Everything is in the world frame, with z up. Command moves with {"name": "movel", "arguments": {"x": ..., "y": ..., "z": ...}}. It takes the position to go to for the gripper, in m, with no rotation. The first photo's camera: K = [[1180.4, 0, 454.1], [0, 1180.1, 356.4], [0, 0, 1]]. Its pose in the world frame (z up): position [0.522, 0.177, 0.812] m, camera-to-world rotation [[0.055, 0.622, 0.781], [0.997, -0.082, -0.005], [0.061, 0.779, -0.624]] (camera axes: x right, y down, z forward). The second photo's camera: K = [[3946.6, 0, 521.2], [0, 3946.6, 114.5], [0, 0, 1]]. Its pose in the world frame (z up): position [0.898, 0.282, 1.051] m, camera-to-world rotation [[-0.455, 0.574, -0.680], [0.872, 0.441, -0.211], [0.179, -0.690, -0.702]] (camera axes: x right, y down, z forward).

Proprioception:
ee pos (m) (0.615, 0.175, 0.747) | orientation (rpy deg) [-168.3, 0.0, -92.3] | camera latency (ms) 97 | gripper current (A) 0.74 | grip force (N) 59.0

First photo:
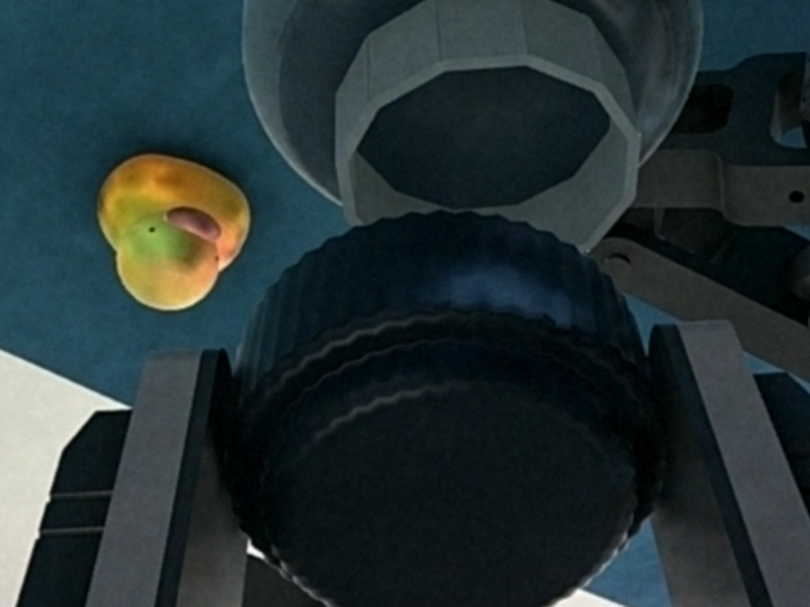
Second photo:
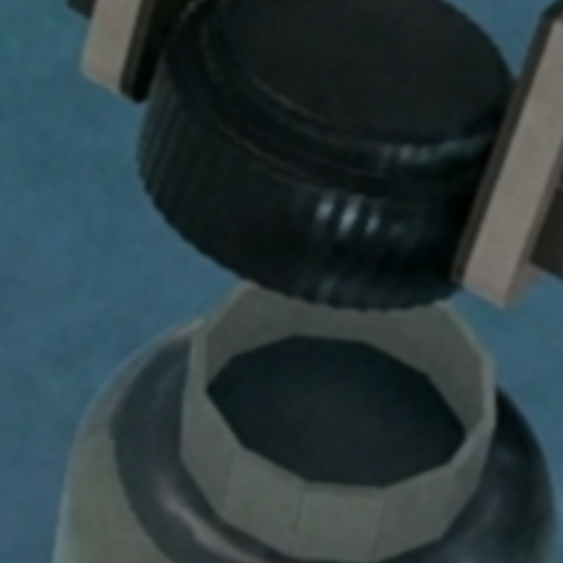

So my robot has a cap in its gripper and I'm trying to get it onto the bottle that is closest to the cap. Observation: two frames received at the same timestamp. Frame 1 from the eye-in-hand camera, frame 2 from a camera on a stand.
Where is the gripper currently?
(0.615, 0.175, 0.747)
